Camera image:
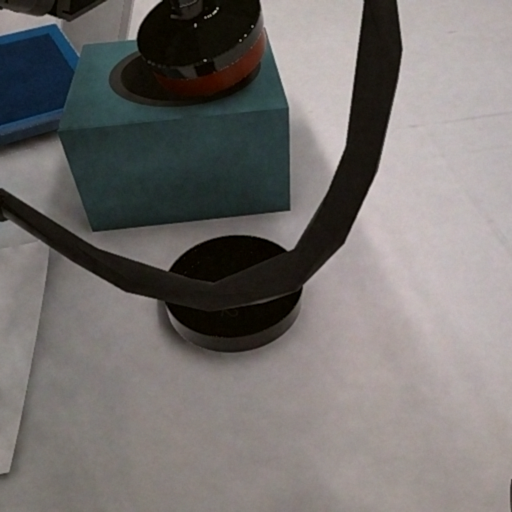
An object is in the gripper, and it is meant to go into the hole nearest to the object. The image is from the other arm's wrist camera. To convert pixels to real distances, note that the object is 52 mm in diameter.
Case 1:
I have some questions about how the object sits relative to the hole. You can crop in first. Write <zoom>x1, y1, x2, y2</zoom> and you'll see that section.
<zoom>40, 0, 330, 290</zoom>
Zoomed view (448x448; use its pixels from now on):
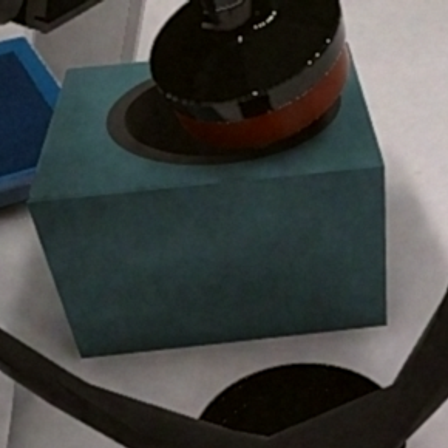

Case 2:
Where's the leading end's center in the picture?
(262, 82)

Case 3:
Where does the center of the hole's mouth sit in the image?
(224, 106)

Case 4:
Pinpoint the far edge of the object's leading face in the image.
(249, 30)

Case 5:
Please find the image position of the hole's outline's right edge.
(322, 95)

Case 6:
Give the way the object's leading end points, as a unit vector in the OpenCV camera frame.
[0.25, 0.50, 0.83]

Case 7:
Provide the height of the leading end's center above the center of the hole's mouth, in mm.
10.3

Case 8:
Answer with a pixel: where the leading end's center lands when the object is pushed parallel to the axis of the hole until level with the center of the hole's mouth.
(266, 118)

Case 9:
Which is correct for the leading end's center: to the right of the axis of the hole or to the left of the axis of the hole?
right

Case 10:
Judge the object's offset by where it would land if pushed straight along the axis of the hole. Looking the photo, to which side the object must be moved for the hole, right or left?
Left

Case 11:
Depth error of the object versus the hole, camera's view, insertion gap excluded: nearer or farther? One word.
nearer

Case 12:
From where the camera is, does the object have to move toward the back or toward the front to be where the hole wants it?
back

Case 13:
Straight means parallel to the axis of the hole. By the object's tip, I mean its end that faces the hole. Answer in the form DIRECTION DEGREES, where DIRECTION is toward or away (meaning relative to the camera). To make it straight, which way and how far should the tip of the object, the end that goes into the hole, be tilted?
toward 13

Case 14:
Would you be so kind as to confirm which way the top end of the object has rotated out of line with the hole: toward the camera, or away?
Toward

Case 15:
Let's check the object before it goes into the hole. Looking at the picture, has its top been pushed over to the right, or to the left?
Left

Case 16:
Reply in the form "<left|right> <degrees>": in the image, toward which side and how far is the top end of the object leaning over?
left 13

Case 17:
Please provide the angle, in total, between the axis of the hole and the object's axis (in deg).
18
